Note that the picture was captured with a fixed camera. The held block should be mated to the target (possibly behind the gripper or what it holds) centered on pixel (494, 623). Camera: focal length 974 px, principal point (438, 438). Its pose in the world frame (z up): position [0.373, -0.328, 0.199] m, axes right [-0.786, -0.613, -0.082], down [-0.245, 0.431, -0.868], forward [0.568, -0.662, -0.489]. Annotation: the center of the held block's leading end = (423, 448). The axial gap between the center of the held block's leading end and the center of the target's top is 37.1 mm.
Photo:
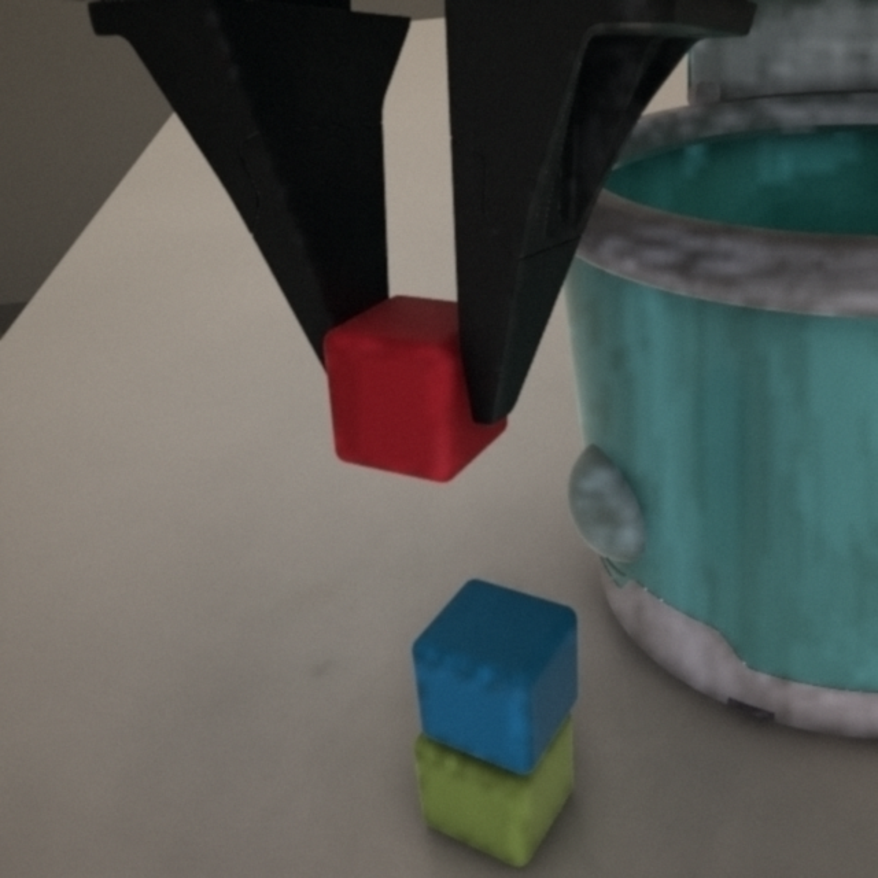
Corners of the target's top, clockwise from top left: (470, 572), (577, 605), (522, 682), (408, 641)
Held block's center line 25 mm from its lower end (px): (416, 323)
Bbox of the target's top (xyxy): [408, 572, 577, 682]
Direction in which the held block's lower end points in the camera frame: [0.05, 0.90, 0.43]
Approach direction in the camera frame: [0.08, 0.87, 0.49]
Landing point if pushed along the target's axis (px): (439, 601)
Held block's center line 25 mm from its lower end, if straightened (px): (411, 326)
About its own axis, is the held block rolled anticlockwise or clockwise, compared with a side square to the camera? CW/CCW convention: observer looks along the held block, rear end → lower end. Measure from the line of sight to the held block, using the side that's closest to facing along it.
Clockwise
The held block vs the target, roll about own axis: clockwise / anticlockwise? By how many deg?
Anticlockwise, 3.2 degrees
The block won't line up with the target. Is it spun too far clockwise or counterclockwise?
It's spun 3.2° too far counterclockwise.
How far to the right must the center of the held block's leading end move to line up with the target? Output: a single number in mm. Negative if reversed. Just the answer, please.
10.8
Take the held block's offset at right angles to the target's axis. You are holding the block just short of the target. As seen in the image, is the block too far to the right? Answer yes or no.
No
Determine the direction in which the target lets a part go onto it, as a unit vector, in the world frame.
[0.00, 0.00, -1.00]
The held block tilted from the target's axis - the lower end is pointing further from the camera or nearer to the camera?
Nearer
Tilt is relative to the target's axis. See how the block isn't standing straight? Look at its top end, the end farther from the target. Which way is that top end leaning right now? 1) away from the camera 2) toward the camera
1
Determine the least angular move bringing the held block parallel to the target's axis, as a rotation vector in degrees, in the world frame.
[-4, -1, 0]
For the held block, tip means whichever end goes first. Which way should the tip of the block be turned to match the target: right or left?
Right
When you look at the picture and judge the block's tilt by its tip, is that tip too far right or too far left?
The tip is too far left.
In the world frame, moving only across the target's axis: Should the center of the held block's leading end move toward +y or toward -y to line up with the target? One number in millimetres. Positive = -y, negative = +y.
0.5
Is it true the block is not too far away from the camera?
No
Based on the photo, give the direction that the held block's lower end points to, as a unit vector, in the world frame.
[-0.01, 0.08, -1.00]
